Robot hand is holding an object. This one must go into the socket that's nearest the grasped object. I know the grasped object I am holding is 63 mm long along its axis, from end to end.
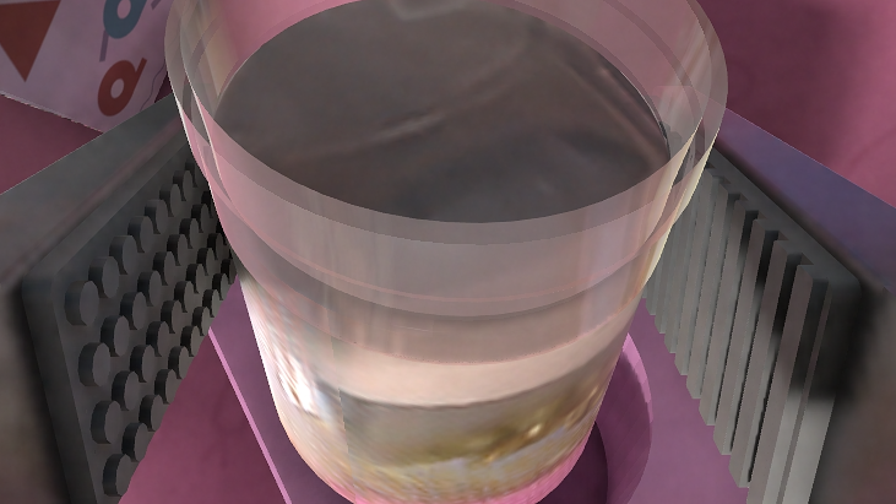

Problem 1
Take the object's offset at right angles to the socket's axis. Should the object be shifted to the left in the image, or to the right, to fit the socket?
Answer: It should be shifted to the right.

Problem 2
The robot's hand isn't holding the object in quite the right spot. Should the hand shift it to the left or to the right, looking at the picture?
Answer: It should shift it to the right.

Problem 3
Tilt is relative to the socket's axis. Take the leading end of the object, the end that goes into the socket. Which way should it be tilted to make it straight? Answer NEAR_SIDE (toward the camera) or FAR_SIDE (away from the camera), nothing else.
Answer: FAR_SIDE
